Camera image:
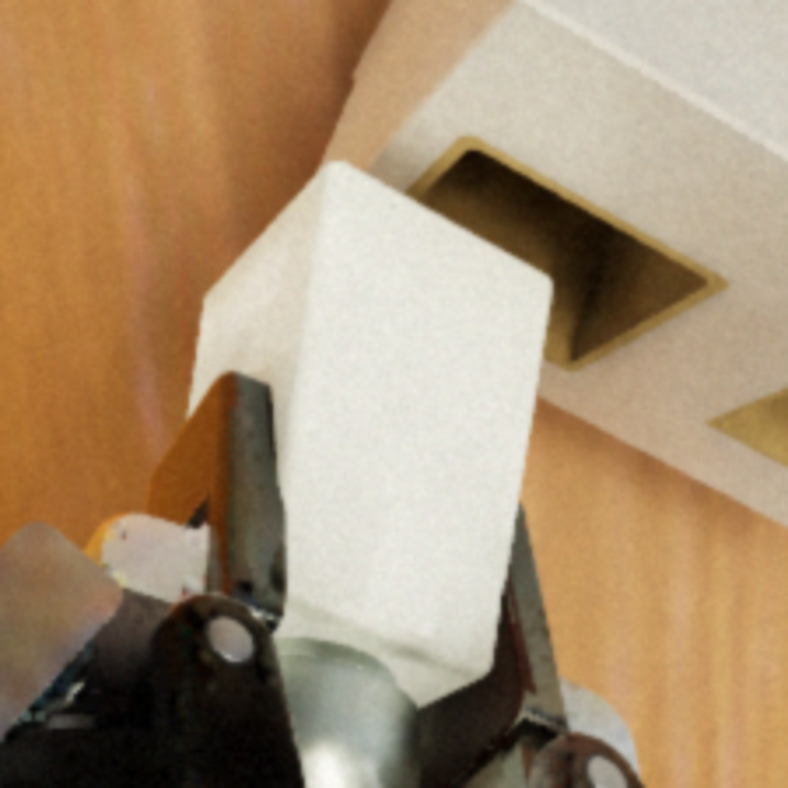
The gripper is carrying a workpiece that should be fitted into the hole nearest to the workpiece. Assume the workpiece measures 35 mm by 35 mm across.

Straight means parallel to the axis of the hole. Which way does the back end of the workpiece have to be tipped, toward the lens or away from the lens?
Away from the lens
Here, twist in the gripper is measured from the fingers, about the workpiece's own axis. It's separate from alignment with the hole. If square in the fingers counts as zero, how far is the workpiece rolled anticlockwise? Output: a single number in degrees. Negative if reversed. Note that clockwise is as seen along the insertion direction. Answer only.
-2
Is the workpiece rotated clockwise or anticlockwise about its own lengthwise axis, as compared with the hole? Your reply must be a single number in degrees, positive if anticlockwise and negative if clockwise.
-7
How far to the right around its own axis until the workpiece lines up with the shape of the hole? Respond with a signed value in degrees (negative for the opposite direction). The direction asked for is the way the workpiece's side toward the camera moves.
-7
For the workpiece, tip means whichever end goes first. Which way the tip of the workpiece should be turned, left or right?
It should be turned to the right.
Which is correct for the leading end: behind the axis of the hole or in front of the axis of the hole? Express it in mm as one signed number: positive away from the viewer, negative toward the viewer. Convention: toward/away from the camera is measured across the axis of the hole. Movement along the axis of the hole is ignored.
+2.4
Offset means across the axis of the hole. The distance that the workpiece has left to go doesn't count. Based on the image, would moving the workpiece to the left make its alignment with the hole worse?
Yes
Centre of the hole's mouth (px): (525, 267)
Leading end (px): (374, 285)
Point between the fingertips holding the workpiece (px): (338, 482)
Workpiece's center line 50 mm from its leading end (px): (324, 614)
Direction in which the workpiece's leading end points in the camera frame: [0.14, -0.82, 0.56]
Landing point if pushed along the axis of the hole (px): (396, 230)
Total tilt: 16°
